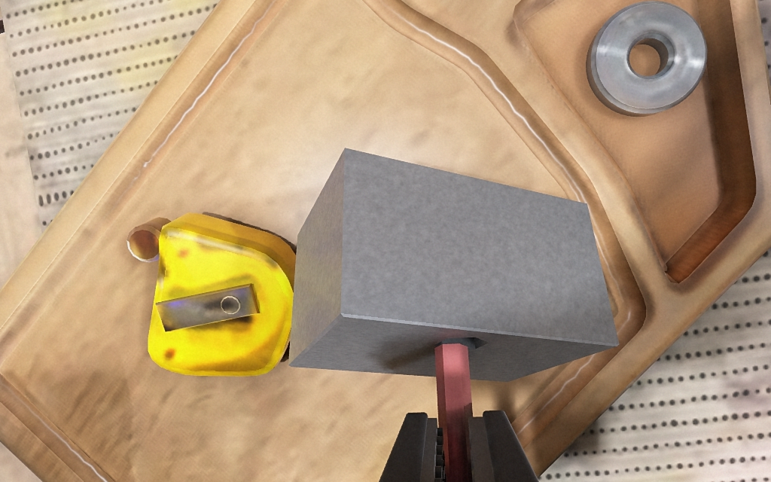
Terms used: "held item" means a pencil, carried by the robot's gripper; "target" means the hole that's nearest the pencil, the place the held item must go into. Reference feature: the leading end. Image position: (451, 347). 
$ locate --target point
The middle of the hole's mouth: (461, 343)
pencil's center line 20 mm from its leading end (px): (456, 439)
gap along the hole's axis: 1.3 mm
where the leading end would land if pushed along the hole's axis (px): (450, 341)
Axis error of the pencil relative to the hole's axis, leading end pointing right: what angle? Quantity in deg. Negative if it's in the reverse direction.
1
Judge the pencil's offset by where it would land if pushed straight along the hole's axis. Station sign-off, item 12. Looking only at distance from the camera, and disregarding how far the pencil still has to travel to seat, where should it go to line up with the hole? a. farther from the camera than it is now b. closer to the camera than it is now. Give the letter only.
a
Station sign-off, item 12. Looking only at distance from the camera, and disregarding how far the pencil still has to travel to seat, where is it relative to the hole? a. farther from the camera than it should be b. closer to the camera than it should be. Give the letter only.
b
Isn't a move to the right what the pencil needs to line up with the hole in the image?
Yes
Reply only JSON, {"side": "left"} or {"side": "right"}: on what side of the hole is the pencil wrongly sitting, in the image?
{"side": "left"}
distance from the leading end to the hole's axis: 3.4 mm
